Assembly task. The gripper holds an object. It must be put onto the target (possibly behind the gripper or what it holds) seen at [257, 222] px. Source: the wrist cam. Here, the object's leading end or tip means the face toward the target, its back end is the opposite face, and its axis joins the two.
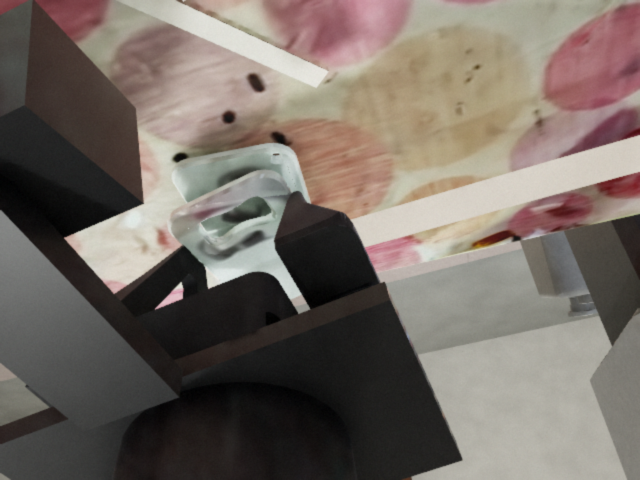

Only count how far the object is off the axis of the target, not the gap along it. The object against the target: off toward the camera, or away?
away
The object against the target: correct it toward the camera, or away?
toward the camera
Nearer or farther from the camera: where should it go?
nearer
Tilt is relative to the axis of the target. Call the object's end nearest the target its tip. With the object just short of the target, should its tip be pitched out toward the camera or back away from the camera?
Out toward the camera
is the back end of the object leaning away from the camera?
no
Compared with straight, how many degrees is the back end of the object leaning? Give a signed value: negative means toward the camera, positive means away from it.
-7.6°
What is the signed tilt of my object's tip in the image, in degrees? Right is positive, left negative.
-9.2°
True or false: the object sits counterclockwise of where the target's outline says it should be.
True.
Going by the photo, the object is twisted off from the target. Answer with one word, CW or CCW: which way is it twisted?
CCW
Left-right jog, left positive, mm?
2 mm
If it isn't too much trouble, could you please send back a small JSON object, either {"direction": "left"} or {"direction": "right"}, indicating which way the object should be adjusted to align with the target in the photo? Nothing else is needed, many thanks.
{"direction": "left"}
